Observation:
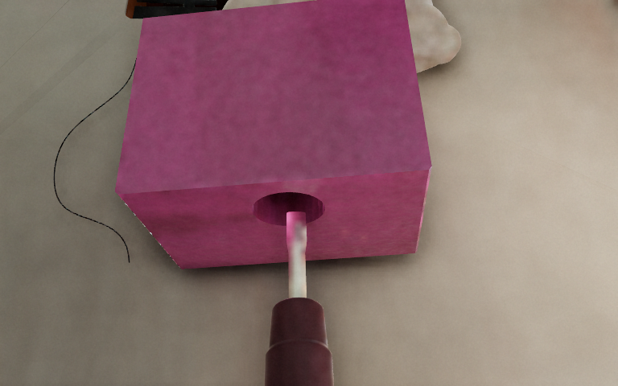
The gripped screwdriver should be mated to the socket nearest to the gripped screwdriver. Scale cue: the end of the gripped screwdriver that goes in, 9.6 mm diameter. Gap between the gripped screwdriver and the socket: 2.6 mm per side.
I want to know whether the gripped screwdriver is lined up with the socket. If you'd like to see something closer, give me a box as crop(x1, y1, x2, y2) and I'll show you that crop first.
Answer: crop(130, 110, 400, 380)
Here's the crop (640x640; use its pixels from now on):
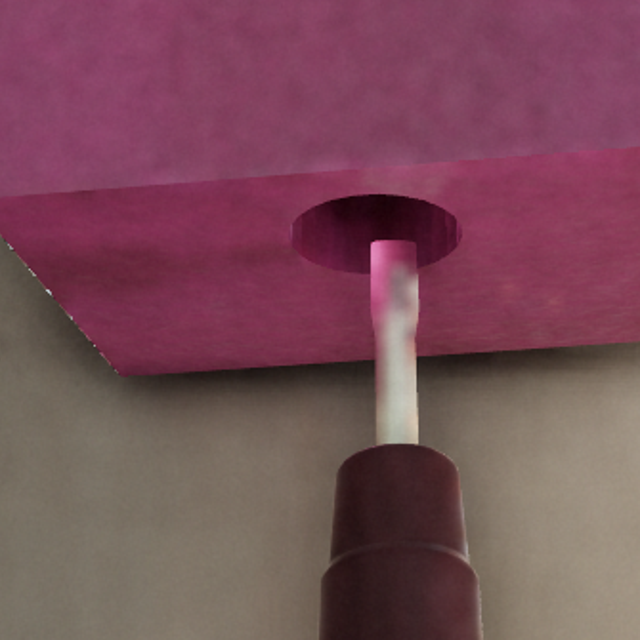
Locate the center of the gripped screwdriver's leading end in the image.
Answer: x=393, y=243
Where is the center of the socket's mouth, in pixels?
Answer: x=375, y=236
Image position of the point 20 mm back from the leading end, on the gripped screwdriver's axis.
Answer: x=397, y=447
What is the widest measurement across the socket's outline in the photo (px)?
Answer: 174
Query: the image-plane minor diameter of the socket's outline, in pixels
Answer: 80
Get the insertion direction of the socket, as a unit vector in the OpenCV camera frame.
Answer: [-0.03, -0.87, 0.49]
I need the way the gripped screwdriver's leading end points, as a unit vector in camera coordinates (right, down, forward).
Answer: [-0.03, -0.75, 0.66]
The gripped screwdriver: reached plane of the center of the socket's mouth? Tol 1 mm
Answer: Yes
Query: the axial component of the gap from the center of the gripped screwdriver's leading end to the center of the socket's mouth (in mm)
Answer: 0.5
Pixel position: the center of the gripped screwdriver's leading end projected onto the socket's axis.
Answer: x=375, y=242
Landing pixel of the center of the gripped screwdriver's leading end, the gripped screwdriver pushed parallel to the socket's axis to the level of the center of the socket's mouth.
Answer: x=393, y=237
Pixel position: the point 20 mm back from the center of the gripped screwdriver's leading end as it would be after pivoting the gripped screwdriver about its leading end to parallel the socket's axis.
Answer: x=398, y=470
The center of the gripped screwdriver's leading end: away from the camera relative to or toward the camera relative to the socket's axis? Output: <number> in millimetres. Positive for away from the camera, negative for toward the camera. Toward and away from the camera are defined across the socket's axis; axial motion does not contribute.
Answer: 0.3
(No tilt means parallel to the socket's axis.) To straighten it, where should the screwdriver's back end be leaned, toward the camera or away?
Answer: It should be leaned away from the camera.
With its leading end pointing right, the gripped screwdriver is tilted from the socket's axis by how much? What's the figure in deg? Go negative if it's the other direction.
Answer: 0
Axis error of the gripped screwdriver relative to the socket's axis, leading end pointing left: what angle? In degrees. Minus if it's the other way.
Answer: 0
